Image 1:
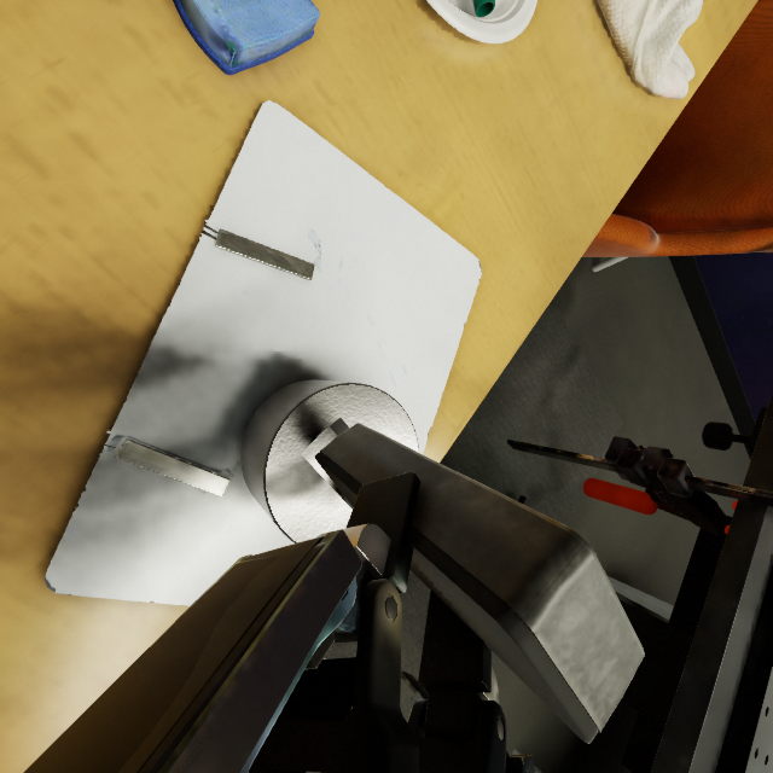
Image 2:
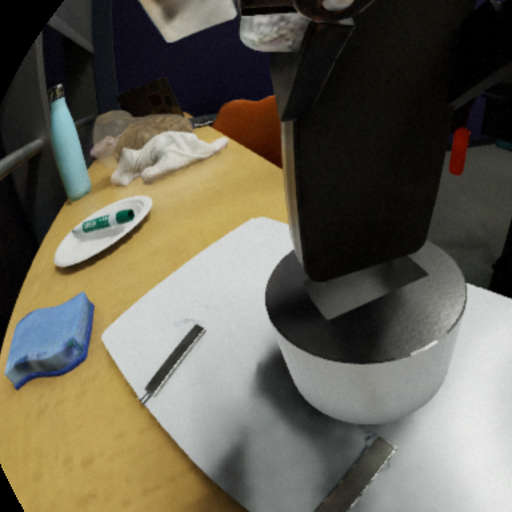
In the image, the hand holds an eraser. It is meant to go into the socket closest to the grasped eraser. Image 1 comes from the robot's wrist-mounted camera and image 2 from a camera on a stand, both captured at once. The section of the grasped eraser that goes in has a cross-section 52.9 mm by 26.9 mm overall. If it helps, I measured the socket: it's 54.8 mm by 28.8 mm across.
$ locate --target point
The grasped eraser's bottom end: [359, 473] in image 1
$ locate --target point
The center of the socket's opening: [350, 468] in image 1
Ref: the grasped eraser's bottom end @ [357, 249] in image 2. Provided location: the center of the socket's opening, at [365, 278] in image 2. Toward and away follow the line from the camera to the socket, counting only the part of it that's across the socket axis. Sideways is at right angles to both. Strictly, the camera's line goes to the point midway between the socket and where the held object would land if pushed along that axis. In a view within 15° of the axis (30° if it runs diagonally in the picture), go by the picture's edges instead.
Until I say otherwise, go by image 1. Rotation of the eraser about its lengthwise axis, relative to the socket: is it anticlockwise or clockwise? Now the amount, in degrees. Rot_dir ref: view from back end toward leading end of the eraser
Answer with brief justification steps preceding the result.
Across its leading end, its midline runs from [339, 490] to [378, 456]
Matched to the socket, that would run from [340, 492] to [377, 455]
So it's rolled about 4° clockwise
Final answer: 4° clockwise
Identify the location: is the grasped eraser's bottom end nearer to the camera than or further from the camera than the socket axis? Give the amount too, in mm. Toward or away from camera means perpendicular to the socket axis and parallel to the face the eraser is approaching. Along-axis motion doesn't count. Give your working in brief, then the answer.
Image 1: leading end at [359, 473], socket at [350, 468]
Image 2: leading end at [357, 249], socket at [365, 278]
Let g be the gap along the axis, d the offset away from image 1's camera, and s the offset downward in image 1
s ≈ 0.1 mm
In image 1 it looks 5.2 mm out along the axis: 0.49 g + 0.87 d = 5.2
In image 2 it looks 12.2 mm out along the axis: 0.77 g + 0.48 d - 0.42 s = 12.2
Solving: g = 18.8 mm, d = -4.6 mm
Final answer: 4.6 mm nearer
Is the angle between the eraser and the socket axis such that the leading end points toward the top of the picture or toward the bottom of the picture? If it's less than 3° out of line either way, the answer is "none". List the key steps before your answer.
Leading end at [359, 473]
50 mm back along its center line: [410, 511]
If it were straight, that would be at [417, 501]
The difference has a component of 12.0 px toward the bottom of the picture
At about 2.58 px/mm, that's 12.0 / 2.58 = 4.7 mm
Its back end leans asin(4.7 / 50) = 5° that way, so its leading end points toward the top of the picture
Final answer: Up
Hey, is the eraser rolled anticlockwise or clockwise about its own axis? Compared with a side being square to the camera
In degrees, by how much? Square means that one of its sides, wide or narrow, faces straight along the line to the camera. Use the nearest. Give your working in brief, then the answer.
Across its leading end, its midline runs from [339, 490] to [378, 456]
Square to the camera, that would run from [343, 494] to [375, 452]
So it's rolled about 14° clockwise
Final answer: 14° clockwise
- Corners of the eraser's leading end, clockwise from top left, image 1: [313, 457], [355, 422], [400, 487], [363, 521]
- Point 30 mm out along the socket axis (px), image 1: [377, 481]
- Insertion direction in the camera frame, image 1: [-0.52, -0.04, 0.85]
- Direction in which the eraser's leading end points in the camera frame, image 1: [-0.46, -0.12, 0.88]
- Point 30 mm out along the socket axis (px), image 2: [364, 221]
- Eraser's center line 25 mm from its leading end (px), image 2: [359, 196]
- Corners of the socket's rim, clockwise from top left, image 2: [299, 282], [395, 246], [430, 274], [326, 321]
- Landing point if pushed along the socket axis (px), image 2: [359, 283]
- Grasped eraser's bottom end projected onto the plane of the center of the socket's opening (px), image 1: [343, 465]
